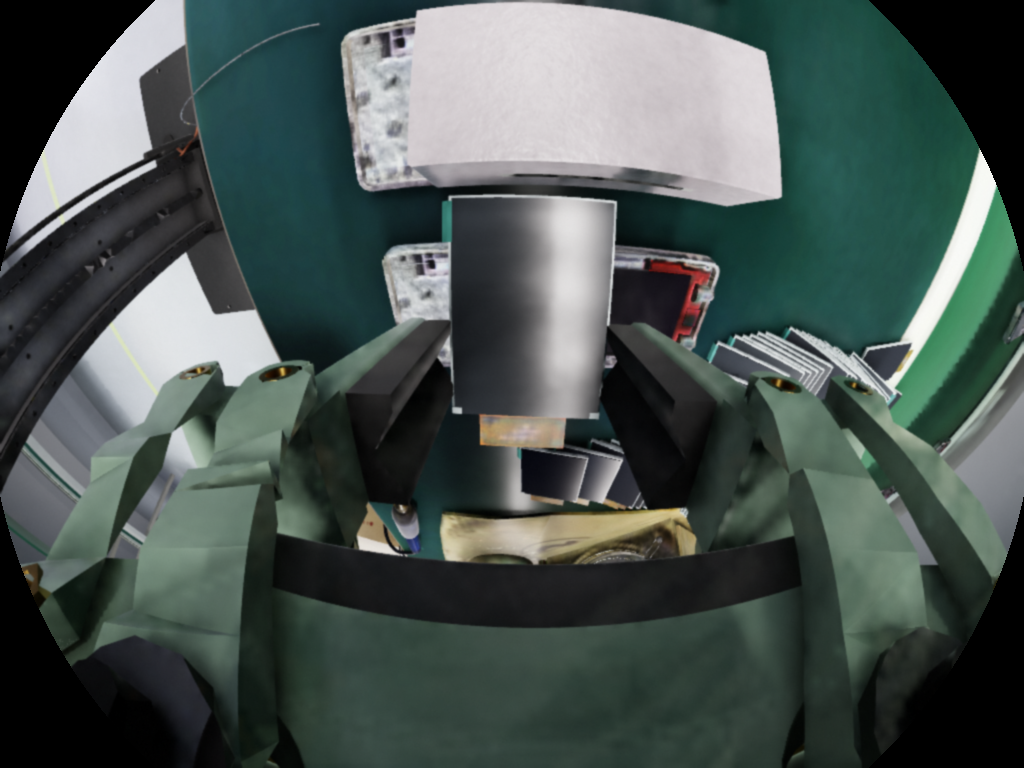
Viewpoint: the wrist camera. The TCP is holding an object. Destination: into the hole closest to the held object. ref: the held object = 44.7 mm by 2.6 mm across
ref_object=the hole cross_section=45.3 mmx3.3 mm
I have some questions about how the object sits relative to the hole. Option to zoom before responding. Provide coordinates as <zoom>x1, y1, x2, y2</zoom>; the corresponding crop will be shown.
<zoom>270, 130, 770, 630</zoom>
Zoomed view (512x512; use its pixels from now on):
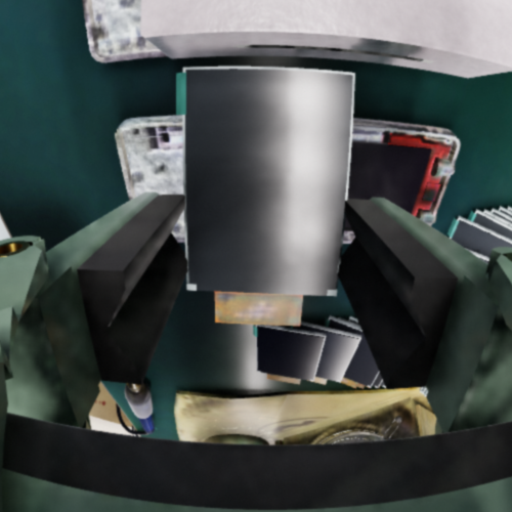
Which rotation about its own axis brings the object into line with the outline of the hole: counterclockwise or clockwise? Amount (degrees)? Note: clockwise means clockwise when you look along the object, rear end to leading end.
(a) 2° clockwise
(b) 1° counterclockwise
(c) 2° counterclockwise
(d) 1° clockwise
a
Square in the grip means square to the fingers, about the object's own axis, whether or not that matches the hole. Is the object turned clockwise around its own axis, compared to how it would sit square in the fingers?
no
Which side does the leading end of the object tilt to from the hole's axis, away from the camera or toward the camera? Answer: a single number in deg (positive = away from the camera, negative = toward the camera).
-1
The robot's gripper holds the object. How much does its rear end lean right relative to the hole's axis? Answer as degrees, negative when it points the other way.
-1
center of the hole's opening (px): [338, 49]
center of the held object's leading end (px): [265, 66]
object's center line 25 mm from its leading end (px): [263, 164]
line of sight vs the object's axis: 81°
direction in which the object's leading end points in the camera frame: [0.01, -0.93, -0.36]
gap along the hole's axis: 5 mm
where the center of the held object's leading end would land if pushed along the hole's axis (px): [265, 48]
